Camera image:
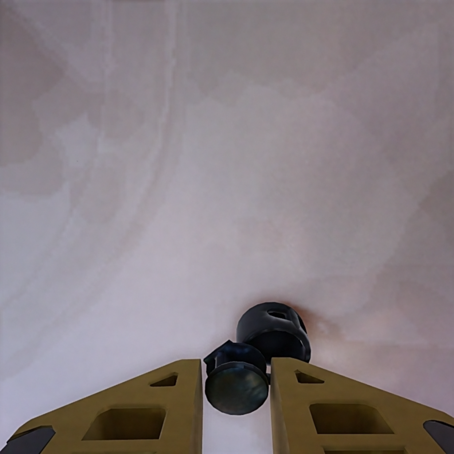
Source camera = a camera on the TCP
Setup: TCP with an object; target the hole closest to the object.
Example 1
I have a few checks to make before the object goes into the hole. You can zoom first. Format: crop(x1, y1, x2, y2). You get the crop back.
crop(90, 204, 340, 454)
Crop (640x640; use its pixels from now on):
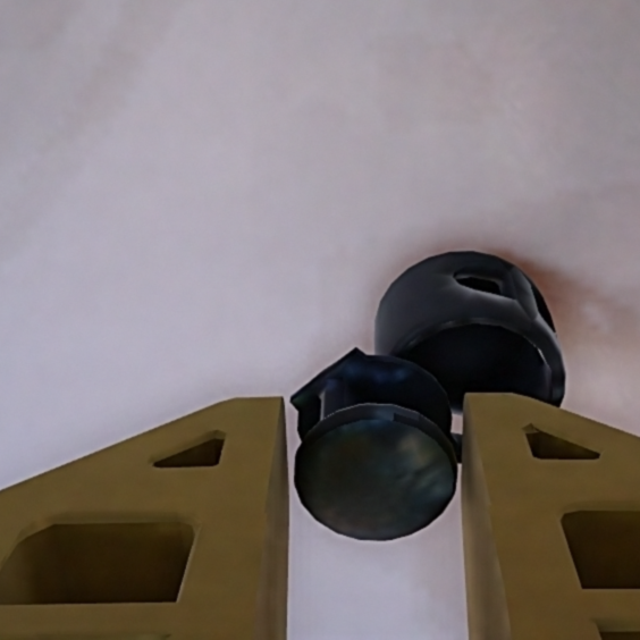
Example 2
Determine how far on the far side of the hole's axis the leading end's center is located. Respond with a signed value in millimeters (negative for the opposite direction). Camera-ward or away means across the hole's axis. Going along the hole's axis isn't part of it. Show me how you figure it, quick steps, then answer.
Leading end at (374, 416), hole at (473, 391)
Gap along the axis ≈ 0.8 mm
Pushed straight in, it lands at (374, 410)
Its miss has a component of 8.0 px further from the camera
Scale that way ≈ 9.59 px/mm
Offset = 8.0 / 9.59 = 0.8 mm
Final answer: +0.8
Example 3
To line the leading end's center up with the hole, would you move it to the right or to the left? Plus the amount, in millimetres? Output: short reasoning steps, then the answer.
Leading end at (374, 416), hole at (473, 391)
Gap along the axis ≈ 0.8 mm
Pushed straight in, it lands at (374, 410)
Its miss has a component of 100.6 px to the left
Scale that way ≈ 11.64 px/mm
Offset = 100.6 / 11.64 = 8.6 mm
Final answer: right, 8.6 mm
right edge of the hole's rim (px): (551, 383)
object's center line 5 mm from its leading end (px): (375, 458)
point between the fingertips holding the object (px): (374, 432)
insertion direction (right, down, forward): [-0.01, -0.35, 0.94]
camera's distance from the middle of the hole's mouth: 10.0 cm
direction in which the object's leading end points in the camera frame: [0.00, -0.38, 0.93]
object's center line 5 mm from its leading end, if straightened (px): (376, 456)
